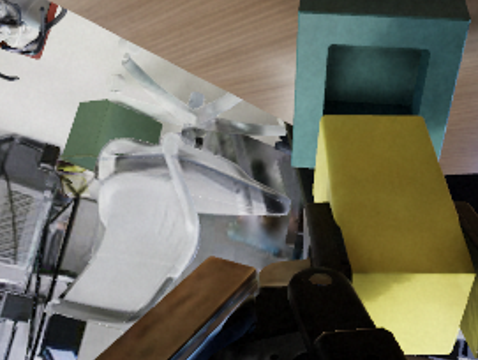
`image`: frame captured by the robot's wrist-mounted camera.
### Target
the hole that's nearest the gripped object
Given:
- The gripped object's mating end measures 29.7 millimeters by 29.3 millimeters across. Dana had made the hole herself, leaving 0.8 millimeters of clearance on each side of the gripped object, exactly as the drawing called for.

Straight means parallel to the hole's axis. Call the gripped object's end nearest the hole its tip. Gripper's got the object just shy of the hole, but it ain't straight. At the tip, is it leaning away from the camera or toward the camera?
Toward
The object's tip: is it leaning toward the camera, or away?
toward
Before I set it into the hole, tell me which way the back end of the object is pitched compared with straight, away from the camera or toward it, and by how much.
Away from the camera by 2.0°
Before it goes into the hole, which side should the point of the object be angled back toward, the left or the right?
It should be angled back toward the right.
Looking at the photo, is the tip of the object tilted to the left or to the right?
To the left.
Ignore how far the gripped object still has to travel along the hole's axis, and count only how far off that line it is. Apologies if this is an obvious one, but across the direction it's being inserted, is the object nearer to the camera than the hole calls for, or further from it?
further
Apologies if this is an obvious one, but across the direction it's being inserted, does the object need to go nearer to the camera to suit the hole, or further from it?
nearer
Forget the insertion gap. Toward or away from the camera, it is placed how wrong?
Too far away from the camera
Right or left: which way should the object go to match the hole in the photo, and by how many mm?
Right, 2.8 mm
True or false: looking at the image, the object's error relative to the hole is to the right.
False
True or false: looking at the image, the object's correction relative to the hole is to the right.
True
